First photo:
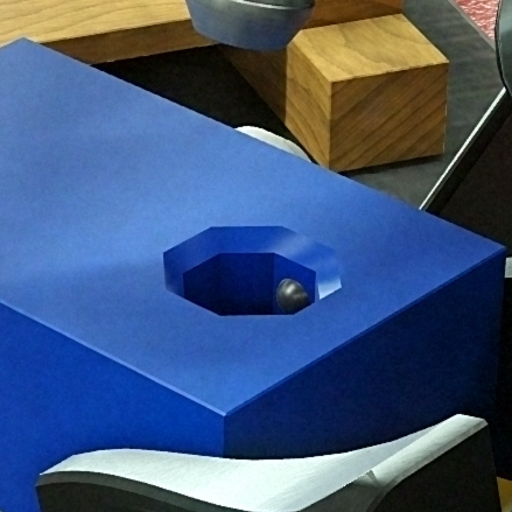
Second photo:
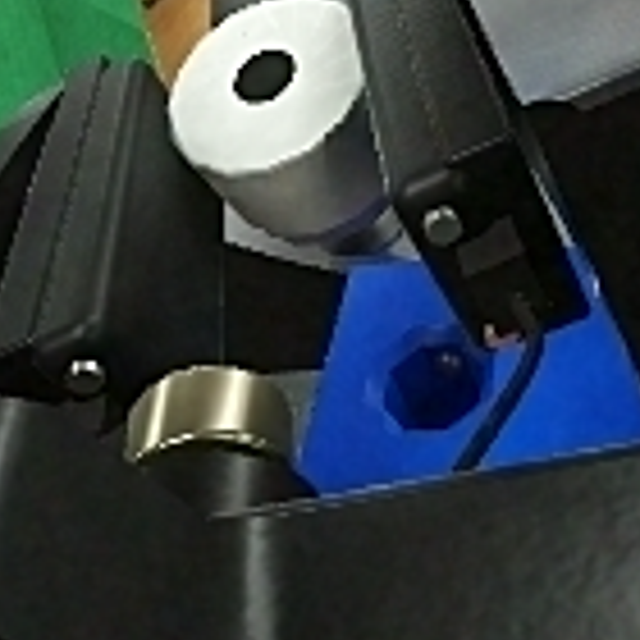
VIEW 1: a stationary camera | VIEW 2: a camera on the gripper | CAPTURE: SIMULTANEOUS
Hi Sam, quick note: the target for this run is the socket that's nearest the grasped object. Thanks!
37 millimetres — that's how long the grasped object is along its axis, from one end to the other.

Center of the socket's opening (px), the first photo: (252, 270)
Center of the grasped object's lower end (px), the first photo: (239, 38)
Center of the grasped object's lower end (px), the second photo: (371, 224)
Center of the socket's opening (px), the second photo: (428, 377)
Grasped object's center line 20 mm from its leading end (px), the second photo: (319, 152)
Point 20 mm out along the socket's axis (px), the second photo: (392, 297)
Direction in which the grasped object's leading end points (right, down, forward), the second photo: [0.32, 0.56, 0.77]
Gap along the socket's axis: 33.1 mm
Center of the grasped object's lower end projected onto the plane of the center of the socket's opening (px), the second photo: (432, 364)
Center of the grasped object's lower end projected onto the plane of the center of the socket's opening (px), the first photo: (236, 277)

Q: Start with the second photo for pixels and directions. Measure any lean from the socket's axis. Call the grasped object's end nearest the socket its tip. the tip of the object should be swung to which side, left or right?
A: left

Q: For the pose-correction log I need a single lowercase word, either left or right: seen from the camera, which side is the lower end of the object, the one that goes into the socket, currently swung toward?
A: right

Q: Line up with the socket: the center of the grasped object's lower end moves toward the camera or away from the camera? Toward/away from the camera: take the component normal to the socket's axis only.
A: Toward

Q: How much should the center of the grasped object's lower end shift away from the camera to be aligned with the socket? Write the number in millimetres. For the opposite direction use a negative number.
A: -2.2

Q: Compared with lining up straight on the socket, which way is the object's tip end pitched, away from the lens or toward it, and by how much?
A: Away from the lens, 16°

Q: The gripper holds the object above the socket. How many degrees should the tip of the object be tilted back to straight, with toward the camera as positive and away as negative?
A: +16°
